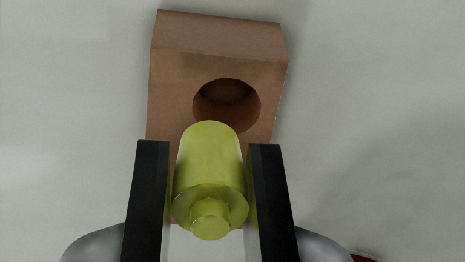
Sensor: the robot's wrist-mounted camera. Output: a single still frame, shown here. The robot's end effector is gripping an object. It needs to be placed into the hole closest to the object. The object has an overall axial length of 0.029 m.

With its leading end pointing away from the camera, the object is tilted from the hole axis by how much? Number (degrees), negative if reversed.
-3

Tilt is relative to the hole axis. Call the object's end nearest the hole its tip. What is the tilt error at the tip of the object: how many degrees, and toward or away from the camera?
3° toward the camera

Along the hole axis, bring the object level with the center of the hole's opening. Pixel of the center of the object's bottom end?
(209, 107)

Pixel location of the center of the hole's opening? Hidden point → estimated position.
(226, 108)

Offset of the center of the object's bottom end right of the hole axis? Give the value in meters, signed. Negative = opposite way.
-0.0049

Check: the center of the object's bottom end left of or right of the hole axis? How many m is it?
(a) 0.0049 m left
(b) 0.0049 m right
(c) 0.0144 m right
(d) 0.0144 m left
a

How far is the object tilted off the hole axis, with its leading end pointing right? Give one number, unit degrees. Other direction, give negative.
0

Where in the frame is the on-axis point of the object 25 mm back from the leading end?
(210, 214)

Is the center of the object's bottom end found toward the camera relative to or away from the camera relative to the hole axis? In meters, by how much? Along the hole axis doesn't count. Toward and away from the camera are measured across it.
toward, 0.0004 m

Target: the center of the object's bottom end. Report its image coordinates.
(209, 142)

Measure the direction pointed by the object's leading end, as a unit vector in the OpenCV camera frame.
[-0.04, -0.64, 0.77]
